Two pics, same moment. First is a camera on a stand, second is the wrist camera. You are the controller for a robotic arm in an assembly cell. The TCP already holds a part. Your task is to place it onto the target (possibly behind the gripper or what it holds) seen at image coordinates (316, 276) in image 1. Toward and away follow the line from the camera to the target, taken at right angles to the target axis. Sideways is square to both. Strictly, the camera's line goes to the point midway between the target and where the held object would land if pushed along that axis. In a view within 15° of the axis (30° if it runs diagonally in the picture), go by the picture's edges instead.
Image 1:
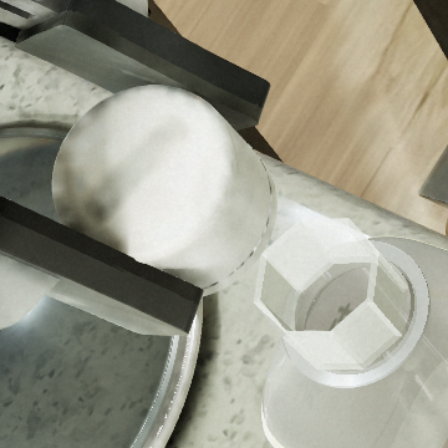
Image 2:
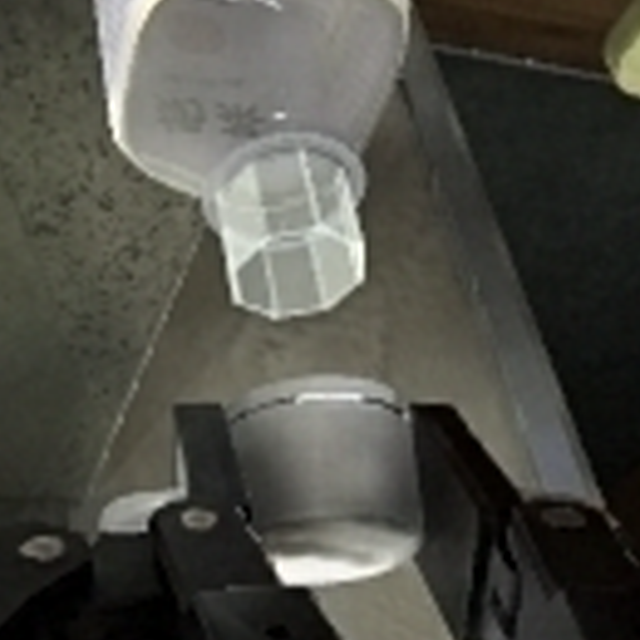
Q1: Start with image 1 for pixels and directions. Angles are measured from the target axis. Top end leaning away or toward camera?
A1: toward
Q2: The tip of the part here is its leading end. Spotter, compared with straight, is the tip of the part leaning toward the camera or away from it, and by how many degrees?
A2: Away from the camera, 9°
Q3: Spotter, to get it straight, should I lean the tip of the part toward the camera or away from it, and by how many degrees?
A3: Toward the camera, 9°
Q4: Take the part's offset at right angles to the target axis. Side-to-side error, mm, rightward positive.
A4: -8.7 mm
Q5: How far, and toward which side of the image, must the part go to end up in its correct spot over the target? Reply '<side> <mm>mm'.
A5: right 8.7mm
